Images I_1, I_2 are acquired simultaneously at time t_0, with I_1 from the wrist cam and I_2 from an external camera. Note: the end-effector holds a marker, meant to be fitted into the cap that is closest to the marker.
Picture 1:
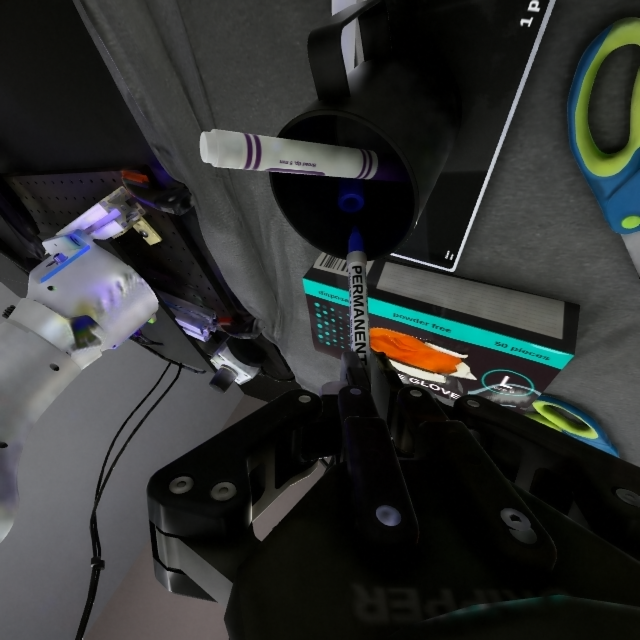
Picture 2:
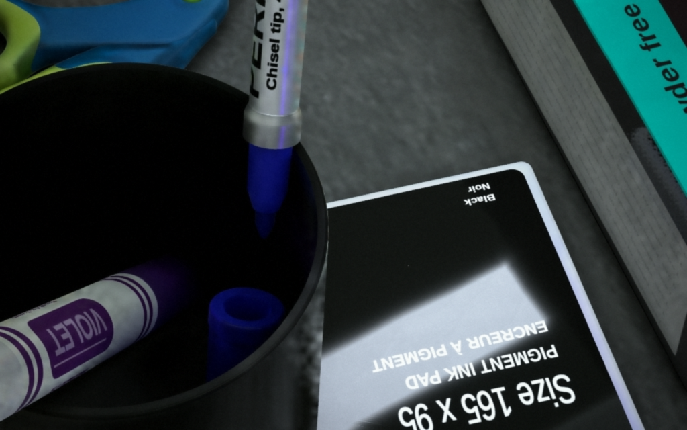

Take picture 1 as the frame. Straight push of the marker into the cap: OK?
No. Move the marker 2.2 mm to the left and 2.8 mm toward the viewer. Then guide it straight in.
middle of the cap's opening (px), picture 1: (351, 203)
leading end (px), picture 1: (355, 226)
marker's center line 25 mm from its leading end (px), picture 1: (356, 259)
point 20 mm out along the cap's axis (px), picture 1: (351, 228)
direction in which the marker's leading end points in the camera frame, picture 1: [0.01, -0.89, 0.45]
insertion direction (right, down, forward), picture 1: [0.03, -0.89, 0.45]
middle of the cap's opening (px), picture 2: (247, 307)
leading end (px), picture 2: (263, 236)
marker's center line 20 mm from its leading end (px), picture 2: (270, 149)
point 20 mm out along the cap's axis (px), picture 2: (254, 224)
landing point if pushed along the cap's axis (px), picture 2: (257, 300)
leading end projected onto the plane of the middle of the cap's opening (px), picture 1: (354, 206)

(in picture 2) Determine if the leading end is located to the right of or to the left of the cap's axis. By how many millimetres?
2.0 mm right
